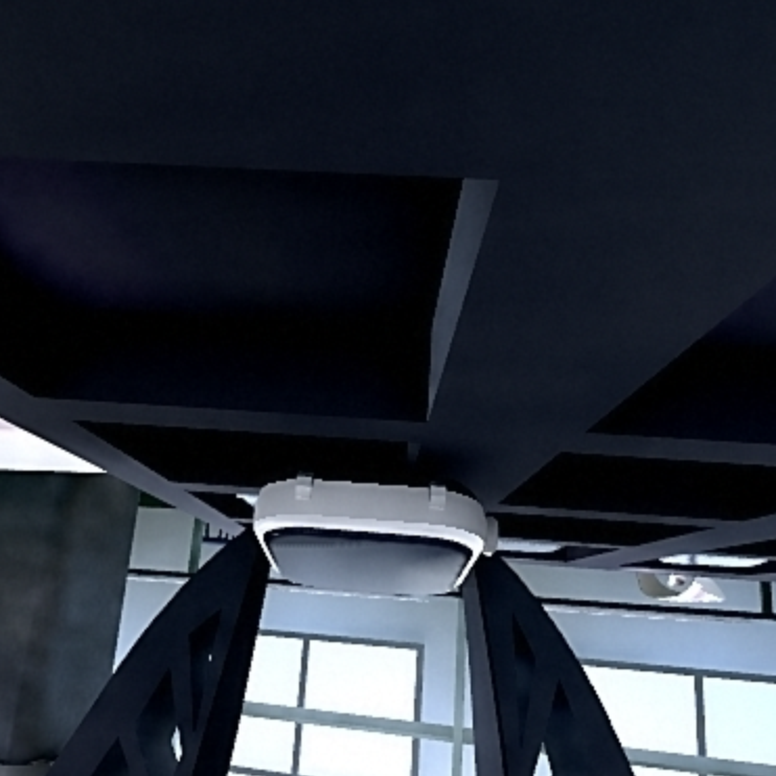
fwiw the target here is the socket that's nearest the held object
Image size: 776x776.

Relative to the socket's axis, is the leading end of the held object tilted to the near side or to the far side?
far side
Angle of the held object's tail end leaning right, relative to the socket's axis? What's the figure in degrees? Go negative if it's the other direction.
-1.0
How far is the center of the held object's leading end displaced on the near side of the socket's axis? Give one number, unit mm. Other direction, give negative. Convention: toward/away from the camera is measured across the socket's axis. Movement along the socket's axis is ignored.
4
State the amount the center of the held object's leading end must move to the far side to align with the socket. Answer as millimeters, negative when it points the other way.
4
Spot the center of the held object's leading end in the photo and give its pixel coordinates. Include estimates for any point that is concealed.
x=371, y=504
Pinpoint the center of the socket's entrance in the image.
x=269, y=466
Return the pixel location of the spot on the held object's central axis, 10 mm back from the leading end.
x=366, y=559
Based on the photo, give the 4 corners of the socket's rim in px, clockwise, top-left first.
x=69, y=419, x=422, y=442, x=405, y=498, x=169, y=481
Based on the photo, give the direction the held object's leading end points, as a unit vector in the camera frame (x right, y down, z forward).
[0.08, -0.91, 0.40]
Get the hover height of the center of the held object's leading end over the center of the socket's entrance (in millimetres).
6 mm
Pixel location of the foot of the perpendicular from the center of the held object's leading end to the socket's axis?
x=266, y=498
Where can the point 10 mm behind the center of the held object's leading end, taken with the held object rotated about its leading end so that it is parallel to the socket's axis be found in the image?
x=367, y=560
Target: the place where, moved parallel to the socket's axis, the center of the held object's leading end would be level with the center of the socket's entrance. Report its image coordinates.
x=373, y=471
